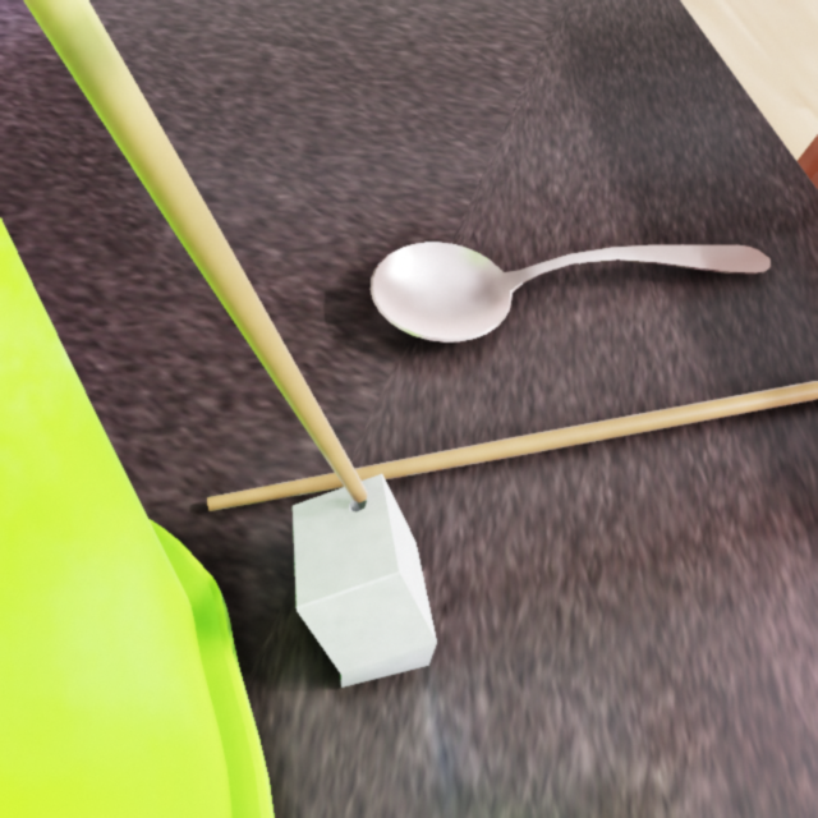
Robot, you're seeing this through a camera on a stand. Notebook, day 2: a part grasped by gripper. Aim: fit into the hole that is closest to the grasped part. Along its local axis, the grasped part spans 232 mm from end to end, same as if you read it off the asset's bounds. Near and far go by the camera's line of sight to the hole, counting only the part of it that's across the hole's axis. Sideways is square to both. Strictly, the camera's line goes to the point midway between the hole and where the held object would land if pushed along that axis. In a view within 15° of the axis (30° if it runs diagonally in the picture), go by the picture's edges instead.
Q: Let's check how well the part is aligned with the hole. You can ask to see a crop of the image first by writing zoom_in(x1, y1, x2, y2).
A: zoom_in(300, 420, 430, 550)
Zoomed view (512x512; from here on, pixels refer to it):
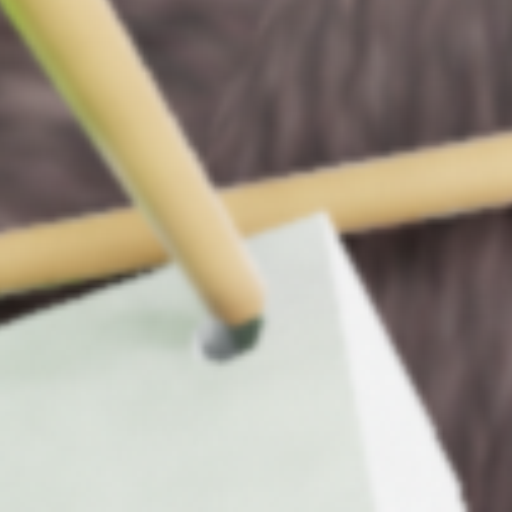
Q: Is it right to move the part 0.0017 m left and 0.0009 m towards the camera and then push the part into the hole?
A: No. Tilt the part's rear end 19 degrees away from the camera, pivoting on its leading end. Then make that move, and slide it straight in.
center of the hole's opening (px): (227, 333)
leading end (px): (236, 297)
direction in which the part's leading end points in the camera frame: [0.21, 0.51, 0.83]
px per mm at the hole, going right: 14.4
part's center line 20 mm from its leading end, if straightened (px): (129, 95)
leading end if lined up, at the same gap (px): (218, 316)
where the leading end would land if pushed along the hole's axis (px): (245, 313)
